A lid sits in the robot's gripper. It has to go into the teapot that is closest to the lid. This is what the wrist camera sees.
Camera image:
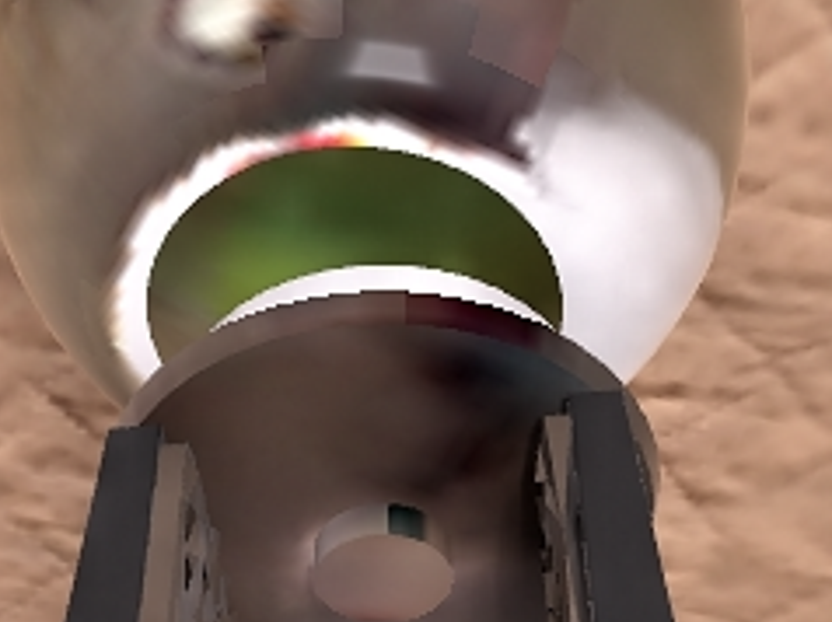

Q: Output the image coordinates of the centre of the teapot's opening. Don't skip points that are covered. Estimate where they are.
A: (354, 315)
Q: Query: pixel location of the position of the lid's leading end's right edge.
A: (586, 419)
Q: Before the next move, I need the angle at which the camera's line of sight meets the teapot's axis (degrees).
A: 40.3
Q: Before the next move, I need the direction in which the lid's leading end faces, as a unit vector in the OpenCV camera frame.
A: [-0.02, -0.61, 0.79]
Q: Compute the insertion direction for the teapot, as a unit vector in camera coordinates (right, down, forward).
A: [0.00, -0.57, 0.82]
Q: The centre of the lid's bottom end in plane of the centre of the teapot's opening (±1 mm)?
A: No
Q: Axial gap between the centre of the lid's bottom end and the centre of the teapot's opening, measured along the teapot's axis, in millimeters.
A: 17 mm
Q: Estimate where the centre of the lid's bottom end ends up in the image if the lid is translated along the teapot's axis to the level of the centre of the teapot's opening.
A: (385, 288)
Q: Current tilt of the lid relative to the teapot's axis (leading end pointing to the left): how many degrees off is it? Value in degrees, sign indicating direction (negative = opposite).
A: 1.1
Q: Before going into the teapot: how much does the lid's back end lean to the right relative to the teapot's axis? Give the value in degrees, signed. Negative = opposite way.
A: 1.1
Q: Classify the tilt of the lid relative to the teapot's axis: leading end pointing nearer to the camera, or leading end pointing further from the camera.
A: Nearer
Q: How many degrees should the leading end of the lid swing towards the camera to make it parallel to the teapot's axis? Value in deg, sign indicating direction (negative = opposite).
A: -3.3
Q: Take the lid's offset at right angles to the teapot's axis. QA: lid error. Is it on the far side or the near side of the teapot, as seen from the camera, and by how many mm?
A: Near side, 3 mm
